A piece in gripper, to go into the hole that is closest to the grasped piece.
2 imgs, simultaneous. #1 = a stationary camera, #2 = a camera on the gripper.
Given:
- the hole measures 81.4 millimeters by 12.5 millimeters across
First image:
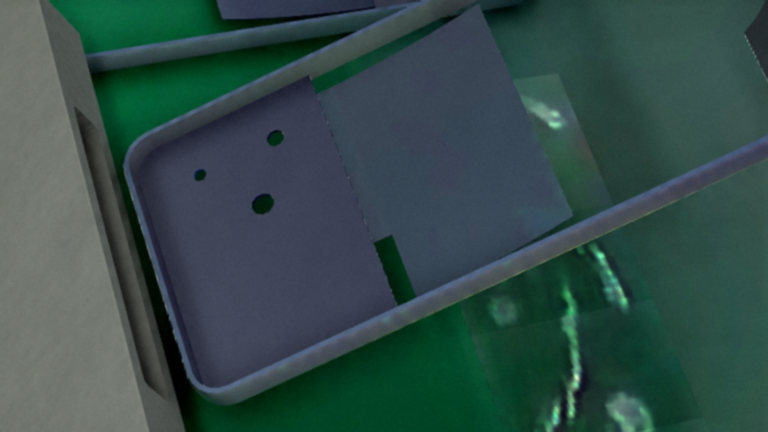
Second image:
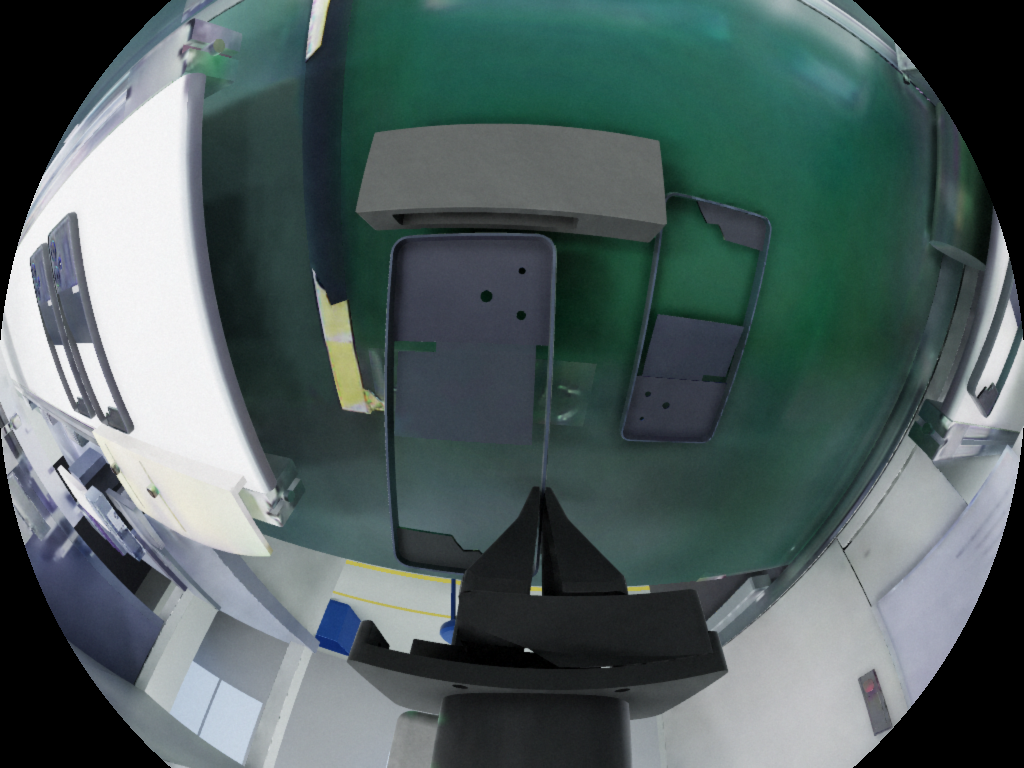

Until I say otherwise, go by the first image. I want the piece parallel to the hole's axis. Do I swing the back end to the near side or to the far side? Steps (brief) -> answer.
If it were straight, the piece would be seen about 74° from end-on
It's seen about 77° from end-on
Its back end leans 77 - 74 = 3° to the far side, so its leading end points to the near side
=> near side
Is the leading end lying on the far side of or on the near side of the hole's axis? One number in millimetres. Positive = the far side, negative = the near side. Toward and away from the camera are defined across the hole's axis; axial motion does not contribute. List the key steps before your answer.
The first image: leading end at x=158, y=277, hole at x=119, y=248
The second image: leading end at x=472, y=234, hole at x=483, y=218
Let g be the gap along the axis, d the offset away from the first image's camera, and s the offset downward in the first image
s ≈ 10.1 mm
In the first image it looks 5.2 mm out along the axis: 0.96 g + 0.28 d = 5.2
In the second image it looks -4.2 mm across the axis (right is positive): 0.71 d - 0.7 s = -4.2
Solving: g = 4.2 mm, d = 4.0 mm
=> 4.0
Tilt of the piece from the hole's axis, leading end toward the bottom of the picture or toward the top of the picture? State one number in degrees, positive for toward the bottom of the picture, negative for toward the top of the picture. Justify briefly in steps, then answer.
Leading end at x=158, y=277
50 mm back along its center line: x=349, y=186
If it were straight, that would be at x=347, y=185
The difference has a component of 1.5 px toward the bottom of the picture
At about 4.32 px/mm, that's 1.5 / 4.32 = 0.3 mm
Its back end leans asin(0.3 / 50) = 0° that way
=> 0
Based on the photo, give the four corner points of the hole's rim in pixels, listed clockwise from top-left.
x=72, y=103, x=97, y=128, x=170, y=404, x=144, y=382
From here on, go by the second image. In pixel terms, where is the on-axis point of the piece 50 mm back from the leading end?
x=466, y=342
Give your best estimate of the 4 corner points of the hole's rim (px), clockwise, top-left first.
x=391, y=214, x=579, y=217, x=575, y=229, x=400, y=225
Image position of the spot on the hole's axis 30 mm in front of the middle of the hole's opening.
x=477, y=283
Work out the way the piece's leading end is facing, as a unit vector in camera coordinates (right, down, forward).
[0.04, -1.00, -0.08]
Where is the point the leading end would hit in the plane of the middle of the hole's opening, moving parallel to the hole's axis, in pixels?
x=473, y=226
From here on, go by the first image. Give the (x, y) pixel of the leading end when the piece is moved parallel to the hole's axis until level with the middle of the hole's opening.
x=143, y=285
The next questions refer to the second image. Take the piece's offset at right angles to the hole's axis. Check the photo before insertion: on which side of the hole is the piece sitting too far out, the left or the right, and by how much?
The left, 4.1 mm
